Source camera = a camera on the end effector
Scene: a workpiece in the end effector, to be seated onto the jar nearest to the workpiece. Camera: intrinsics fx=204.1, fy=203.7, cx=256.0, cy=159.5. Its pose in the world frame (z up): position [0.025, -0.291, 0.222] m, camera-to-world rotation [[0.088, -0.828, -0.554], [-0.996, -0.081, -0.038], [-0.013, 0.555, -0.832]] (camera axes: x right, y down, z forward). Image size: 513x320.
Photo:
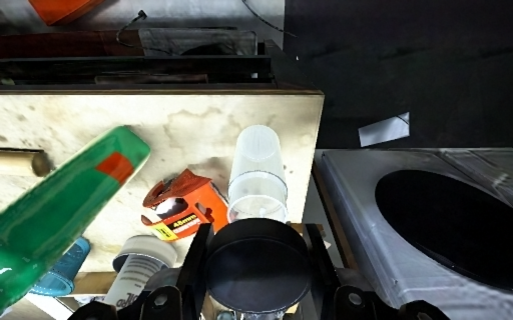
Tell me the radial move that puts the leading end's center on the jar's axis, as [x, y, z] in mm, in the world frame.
[-9.5, -0.3, 0.0]
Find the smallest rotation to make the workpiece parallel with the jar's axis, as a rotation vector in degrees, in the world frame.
[1, -11, 0]
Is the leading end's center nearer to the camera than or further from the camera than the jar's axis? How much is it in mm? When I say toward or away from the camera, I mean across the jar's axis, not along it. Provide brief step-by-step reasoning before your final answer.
Leading end at (257, 258), jar at (257, 216)
Gap along the axis ≈ 34.6 mm
Pushed straight on, it lands at (258, 206)
Its miss has a component of 9.9 px nearer to the camera
Scale that way ≈ 1.05 px/mm
Offset = 9.9 / 1.05 = 9.4 mm
So: 9.4 mm nearer
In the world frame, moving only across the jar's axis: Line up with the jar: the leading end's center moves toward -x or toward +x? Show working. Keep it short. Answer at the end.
Move to the right ≈ -0.5 mm, along [0.08, -1.00, 0.00]
Move further from the camera ≈ 9.5 mm, along [-1.00, -0.08, 0.00]
x: -0.5 × 0.08 + 9.5 × -1.0 = -9.5 mm
So: -x
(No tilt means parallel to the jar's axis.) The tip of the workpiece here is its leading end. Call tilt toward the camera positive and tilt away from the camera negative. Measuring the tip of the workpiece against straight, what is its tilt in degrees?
-11°
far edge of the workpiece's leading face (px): (257, 292)
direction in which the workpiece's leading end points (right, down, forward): [0.01, -0.38, 0.92]
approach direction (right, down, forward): [0.01, -0.55, 0.83]
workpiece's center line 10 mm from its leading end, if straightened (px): (257, 278)
